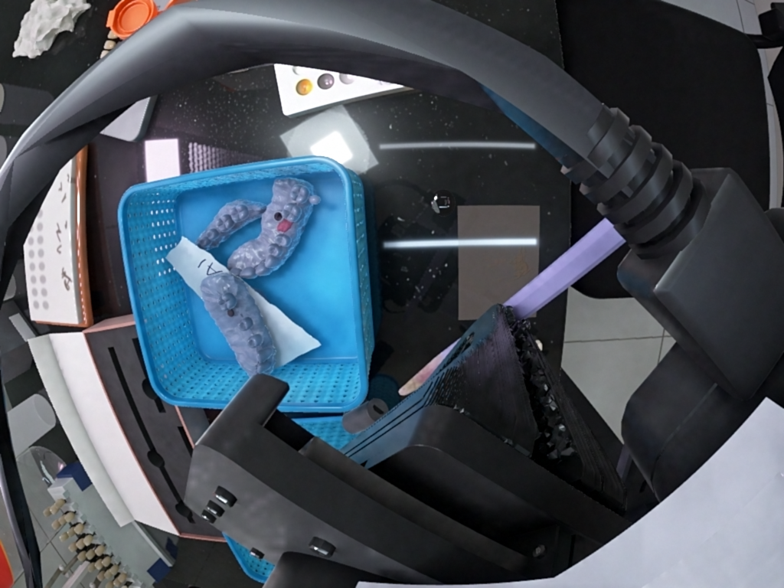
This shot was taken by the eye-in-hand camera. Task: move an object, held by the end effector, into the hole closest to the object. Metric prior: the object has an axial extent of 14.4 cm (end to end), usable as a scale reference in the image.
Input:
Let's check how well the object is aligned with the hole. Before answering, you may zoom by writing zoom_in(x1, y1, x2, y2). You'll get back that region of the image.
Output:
zoom_in(360, 350, 470, 460)
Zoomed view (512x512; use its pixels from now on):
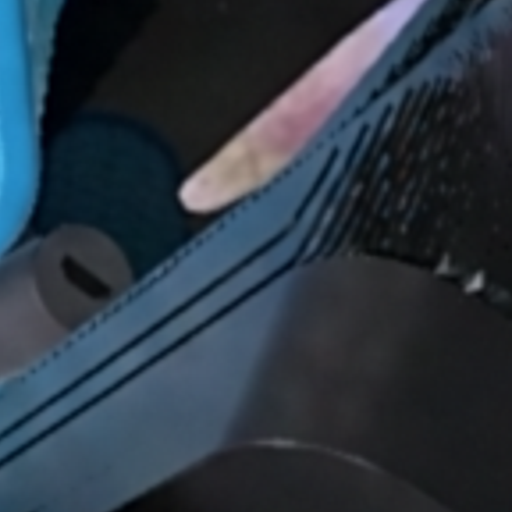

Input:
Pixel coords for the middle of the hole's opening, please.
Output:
(84, 280)

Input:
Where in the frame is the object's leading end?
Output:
(188, 205)

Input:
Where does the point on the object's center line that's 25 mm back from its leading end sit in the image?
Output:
(302, 126)

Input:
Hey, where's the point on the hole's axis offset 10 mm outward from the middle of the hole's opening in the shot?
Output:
(130, 257)

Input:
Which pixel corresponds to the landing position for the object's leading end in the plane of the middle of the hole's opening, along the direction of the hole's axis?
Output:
(80, 262)

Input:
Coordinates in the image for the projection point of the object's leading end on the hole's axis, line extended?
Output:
(193, 225)

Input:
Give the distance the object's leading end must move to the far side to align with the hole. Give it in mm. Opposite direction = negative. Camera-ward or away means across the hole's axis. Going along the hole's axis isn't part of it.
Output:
-1

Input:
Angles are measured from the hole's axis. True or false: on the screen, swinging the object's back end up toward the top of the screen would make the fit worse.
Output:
True

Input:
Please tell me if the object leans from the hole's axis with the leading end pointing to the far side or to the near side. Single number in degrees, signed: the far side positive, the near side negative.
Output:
7

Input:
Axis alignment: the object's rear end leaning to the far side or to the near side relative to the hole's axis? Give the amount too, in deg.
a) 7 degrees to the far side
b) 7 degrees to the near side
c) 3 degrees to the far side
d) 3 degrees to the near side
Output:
b
